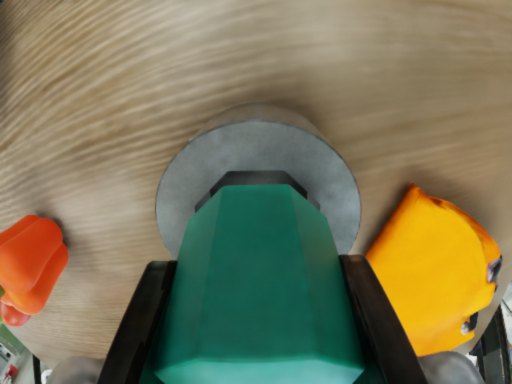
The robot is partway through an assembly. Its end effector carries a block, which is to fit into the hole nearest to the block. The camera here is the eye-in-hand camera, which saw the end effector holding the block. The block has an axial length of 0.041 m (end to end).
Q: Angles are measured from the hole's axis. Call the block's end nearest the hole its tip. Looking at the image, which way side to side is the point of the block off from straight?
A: Left
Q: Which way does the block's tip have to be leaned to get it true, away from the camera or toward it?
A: Away
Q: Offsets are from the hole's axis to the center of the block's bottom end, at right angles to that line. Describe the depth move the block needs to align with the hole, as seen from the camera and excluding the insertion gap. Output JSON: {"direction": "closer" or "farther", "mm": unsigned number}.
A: {"direction": "farther", "mm": 1.6}
